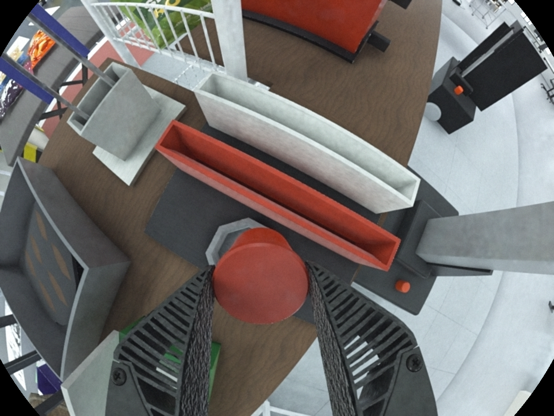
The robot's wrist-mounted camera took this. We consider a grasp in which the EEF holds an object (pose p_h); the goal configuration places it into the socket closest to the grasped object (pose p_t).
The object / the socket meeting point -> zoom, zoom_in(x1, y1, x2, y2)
zoom_in(190, 180, 370, 360)
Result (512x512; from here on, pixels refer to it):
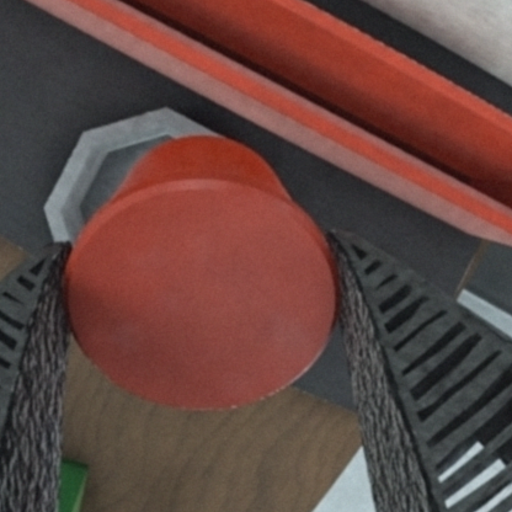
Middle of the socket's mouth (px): [155, 221]
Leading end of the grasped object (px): [201, 214]
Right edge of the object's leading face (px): [285, 213]
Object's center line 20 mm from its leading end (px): [201, 264]
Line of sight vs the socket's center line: 8 degrees
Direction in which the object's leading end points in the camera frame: [-0.07, -0.21, 0.98]
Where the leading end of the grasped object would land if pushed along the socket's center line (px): [202, 199]
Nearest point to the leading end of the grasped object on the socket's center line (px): [139, 243]
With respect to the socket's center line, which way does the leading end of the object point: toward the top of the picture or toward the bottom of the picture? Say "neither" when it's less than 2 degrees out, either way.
Up
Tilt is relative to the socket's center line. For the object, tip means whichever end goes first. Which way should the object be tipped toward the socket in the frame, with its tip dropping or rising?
dropping
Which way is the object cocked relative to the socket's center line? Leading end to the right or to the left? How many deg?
0 degrees
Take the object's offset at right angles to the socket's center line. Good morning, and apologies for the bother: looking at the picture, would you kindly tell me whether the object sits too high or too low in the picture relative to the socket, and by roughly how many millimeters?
Too high, by 6 mm
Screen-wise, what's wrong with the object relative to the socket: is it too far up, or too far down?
It's too far up on the screen.
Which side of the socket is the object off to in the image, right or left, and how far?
Right, 12 mm
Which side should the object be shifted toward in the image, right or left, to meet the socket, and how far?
Left, 12 mm
